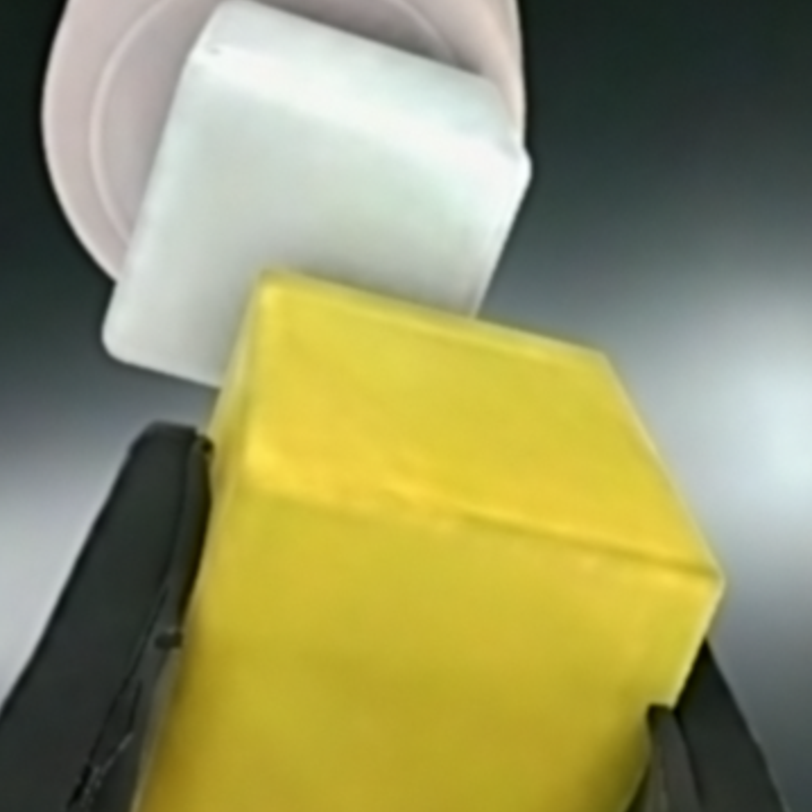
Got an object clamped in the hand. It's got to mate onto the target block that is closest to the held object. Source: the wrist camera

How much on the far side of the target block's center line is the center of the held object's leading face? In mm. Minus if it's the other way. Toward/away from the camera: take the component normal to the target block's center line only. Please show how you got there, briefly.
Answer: Leading end at (382, 467), target block at (316, 266)
Gap along the axis ≈ 3.1 mm
Pushed straight on, it lands at (381, 448)
Its miss has a component of 184.5 px away from the camera
Scale that way ≈ 9.14 px/mm
Offset = 184.5 / 9.14 = 20.2 mm
Final answer: 20.2
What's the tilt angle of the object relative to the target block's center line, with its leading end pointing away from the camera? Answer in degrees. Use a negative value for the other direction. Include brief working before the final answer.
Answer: If it were straight, the object would be seen about 35° from end-on
It's seen about 33° from end-on
Its rear end leans 35 - 33 = 2° towards the camera, so its leading end points away from the camera
Final answer: 2
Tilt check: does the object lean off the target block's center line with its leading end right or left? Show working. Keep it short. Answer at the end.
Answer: Leading end at (382, 467)
30 mm back along its center line: (409, 700)
If it were straight, that would be at (398, 718)
The difference has a component of 11.5 px right
At about 13.91 px/mm, that's 11.5 / 13.91 = 0.8 mm
Its rear end leans asin(0.8 / 30) = 2° that way, so its leading end points left
Final answer: Left
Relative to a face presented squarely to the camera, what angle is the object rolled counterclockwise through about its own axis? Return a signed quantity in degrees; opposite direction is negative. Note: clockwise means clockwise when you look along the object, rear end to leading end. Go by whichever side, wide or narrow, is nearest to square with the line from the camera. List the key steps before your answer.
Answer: Across its leading end, its midline runs from (208, 428) to (546, 504)
Square to the camera, that would run from (204, 493) to (555, 442)
So it's rolled about 23° clockwise
Final answer: -23
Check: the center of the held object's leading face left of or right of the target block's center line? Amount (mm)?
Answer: 5.9 mm right
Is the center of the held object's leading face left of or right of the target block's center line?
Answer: Right
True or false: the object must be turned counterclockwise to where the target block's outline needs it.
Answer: False
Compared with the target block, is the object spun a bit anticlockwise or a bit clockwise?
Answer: anticlockwise
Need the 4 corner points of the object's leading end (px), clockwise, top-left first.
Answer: (260, 262), (606, 350), (489, 647), (160, 583)
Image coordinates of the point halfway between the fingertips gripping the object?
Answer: (398, 542)
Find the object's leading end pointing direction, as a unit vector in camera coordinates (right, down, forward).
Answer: [-0.12, -0.27, 0.96]
